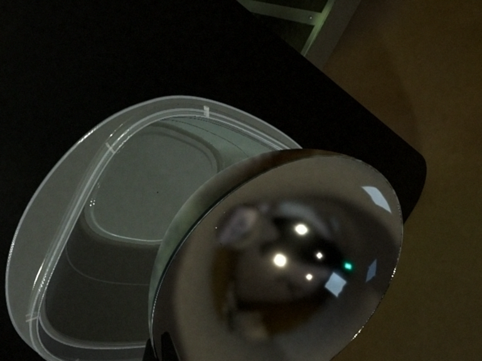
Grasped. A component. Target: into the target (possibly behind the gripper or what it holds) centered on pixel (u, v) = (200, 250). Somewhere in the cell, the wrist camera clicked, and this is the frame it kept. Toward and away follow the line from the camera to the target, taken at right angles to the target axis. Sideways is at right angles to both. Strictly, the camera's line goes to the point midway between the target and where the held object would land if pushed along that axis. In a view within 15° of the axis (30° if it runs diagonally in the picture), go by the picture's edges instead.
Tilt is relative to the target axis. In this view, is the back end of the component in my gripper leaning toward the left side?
Yes
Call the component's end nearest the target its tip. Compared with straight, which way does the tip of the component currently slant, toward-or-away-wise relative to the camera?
Away from the camera
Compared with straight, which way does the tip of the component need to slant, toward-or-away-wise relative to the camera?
Toward the camera
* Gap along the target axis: 3.6 mm
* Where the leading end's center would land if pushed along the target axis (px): (236, 223)
